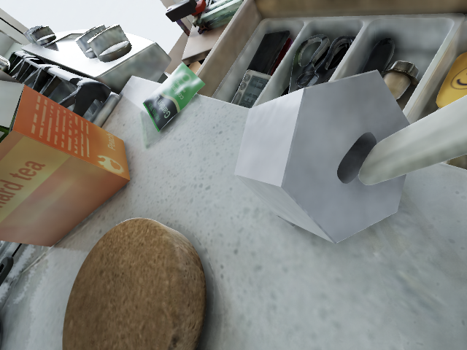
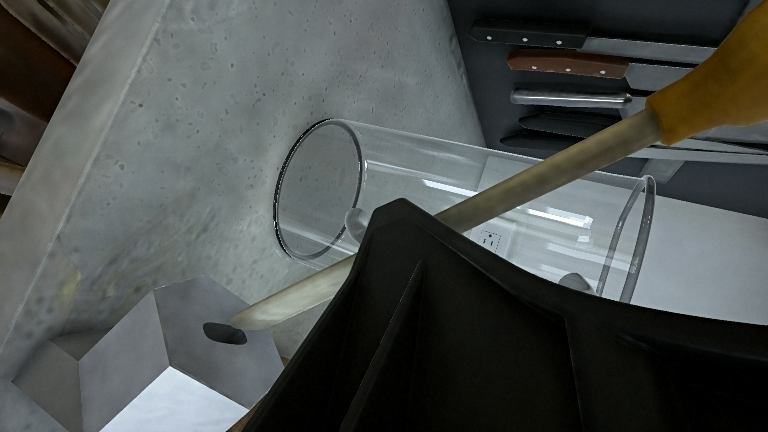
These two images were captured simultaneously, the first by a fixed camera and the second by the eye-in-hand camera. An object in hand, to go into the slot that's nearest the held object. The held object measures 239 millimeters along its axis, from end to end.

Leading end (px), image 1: (370, 164)
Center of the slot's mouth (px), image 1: (357, 157)
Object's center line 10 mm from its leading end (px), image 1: (395, 153)
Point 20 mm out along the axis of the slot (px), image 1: (417, 159)
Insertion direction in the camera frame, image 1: [-0.35, -0.10, 0.93]
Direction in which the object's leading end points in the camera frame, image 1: [-0.18, 0.27, 0.95]
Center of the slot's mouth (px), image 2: (226, 333)
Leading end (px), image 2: (245, 323)
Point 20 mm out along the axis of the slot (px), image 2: (261, 300)
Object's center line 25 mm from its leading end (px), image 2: (288, 303)
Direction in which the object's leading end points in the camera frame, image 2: [-0.78, 0.43, 0.46]
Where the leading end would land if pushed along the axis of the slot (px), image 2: (232, 335)
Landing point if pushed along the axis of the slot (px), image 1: (351, 163)

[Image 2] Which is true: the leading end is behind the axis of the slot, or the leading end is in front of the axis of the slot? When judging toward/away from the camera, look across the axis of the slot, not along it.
Behind

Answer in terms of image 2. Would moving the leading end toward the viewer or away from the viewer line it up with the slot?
Toward

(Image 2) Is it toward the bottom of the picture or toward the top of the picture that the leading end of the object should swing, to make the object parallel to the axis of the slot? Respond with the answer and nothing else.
Down

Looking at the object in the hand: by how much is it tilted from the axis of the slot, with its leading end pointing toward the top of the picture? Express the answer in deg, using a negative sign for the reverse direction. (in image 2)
11

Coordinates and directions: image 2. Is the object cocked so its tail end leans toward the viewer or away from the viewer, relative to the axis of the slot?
Toward

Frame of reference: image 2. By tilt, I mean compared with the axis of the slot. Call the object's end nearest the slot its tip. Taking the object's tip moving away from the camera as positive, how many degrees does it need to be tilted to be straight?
-21°

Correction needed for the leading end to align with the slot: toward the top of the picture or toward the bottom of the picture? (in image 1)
Up
